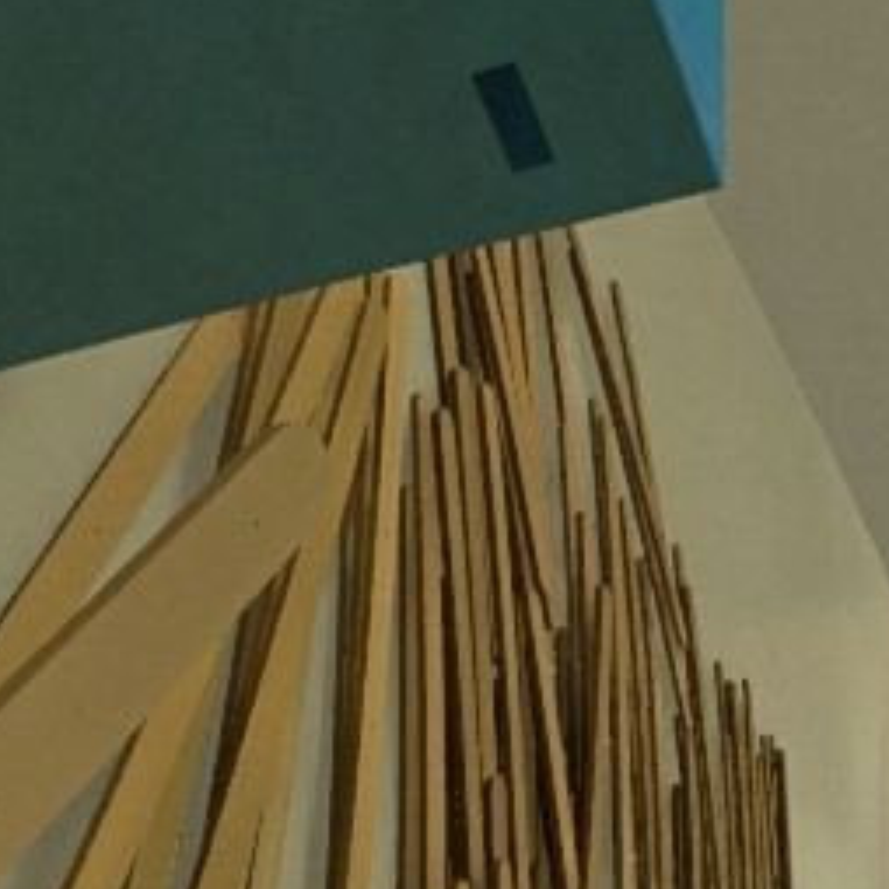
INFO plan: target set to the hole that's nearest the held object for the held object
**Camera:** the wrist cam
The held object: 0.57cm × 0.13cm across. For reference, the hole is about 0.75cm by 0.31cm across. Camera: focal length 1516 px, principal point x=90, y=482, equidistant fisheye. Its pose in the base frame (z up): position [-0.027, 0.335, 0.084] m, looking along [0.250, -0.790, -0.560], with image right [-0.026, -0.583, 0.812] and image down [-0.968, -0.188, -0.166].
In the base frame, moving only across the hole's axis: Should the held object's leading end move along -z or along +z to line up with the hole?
+z
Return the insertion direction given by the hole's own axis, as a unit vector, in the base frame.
[0.78, -0.63, 0.00]
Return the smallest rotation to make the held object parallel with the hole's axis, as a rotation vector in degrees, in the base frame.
[6, 8, 11]
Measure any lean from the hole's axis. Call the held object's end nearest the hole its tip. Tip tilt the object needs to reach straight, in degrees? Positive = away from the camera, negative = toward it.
-3°
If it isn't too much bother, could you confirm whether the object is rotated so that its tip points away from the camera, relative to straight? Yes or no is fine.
Yes
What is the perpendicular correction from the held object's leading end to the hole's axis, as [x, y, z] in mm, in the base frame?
[2.1, 2.6, 8.7]
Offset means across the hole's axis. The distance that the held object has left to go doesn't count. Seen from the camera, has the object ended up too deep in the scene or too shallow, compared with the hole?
Too deep
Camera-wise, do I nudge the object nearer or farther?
nearer
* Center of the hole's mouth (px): x=514, y=118
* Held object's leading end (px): x=315, y=450
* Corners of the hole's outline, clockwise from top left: x=470, y=74, x=515, y=61, x=556, y=162, x=512, y=173
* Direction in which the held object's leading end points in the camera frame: [0.56, -0.50, 0.66]
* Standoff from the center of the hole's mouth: 27.7 mm
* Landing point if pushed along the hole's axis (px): x=412, y=194
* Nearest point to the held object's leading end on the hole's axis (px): x=443, y=366
